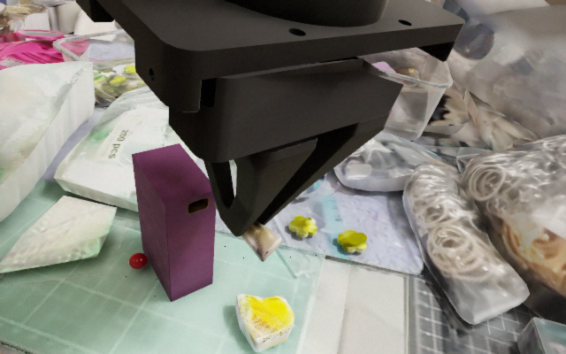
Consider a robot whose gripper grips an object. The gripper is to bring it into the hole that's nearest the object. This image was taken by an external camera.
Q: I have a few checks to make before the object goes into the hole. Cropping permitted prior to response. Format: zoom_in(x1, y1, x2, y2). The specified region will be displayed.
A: zoom_in(180, 160, 280, 260)
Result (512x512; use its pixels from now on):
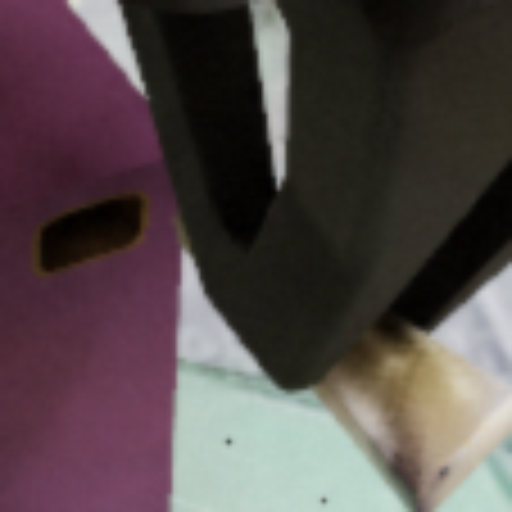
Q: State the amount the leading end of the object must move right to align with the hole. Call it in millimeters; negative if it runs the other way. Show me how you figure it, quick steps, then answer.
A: Leading end at (194, 211), hole at (91, 232)
Gap along the axis ≈ 4.9 mm
Pushed straight in, it lands at (171, 181)
Its miss has a component of 93.8 px right
Scale that way ≈ 10.6 px/mm
Offset = 93.8 / 10.6 = 8.8 mm
Answer: -8.8
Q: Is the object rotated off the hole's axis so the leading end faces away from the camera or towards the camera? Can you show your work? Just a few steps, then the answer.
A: Leading end at (194, 211)
30 mm back along its center line: (382, 381)
If it were straight, that would be at (359, 418)
The difference has a component of 12.6 px towards the camera
At about 6.43 px/mm, that's 12.6 / 6.43 = 2.0 mm
Its tail end leans asin(2.0 / 30) = 4° that way, so its leading end points away from the camera
Answer: Away
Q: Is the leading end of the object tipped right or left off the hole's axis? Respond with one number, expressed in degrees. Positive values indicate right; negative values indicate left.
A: -6
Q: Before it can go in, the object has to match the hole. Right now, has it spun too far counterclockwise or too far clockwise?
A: counterclockwise
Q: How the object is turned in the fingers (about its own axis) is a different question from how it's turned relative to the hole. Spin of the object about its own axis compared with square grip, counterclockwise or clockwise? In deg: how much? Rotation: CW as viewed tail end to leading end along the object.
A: 14° counterclockwise
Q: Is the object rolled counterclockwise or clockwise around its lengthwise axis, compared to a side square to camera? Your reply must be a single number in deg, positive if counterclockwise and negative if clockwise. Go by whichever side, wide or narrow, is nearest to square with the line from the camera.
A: -23
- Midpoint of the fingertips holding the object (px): (315, 317)
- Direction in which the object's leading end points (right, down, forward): [-0.64, -0.45, 0.63]
